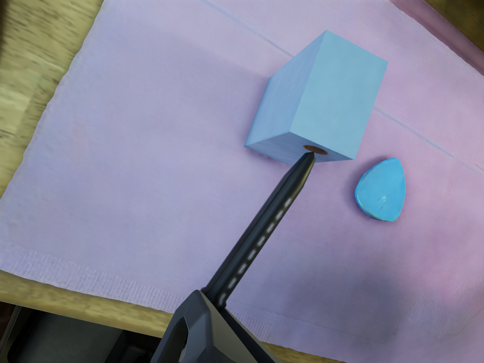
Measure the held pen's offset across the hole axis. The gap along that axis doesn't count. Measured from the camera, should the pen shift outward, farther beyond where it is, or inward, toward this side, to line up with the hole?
Outward
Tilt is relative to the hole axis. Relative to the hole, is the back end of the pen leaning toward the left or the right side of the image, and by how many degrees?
Toward the left side, 14.2 degrees
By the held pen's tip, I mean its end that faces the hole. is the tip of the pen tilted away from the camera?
yes
